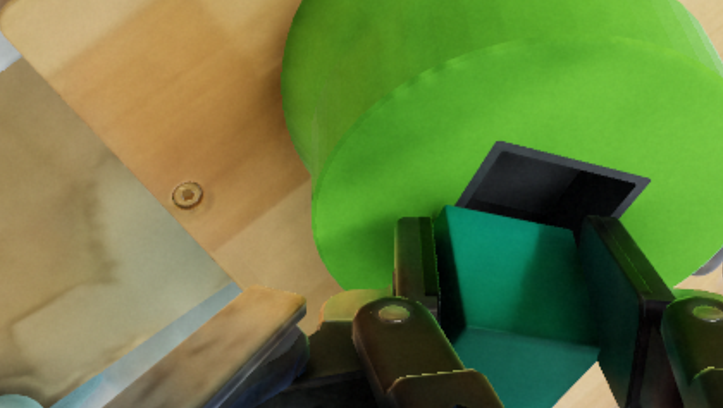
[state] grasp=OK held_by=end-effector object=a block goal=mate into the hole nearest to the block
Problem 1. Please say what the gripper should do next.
Shift the block 12.9 mm to the right and 8.3 mm toward the viewer. Then slide it straight in.
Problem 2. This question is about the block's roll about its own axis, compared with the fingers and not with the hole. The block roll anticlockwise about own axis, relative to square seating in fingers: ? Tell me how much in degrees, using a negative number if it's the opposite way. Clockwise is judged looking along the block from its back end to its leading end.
-18.2
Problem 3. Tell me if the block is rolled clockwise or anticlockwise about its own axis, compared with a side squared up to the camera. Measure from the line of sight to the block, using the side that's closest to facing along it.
clockwise
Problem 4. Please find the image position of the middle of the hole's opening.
[534, 217]
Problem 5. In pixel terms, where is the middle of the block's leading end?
[479, 260]
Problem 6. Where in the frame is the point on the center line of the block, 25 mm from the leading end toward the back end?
[500, 362]
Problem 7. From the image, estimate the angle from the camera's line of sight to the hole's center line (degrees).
50.3°
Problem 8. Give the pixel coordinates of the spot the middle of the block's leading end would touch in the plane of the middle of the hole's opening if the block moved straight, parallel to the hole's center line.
[478, 254]
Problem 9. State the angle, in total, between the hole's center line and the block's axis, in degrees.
1.2°
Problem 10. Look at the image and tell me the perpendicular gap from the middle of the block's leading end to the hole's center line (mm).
15.4 mm
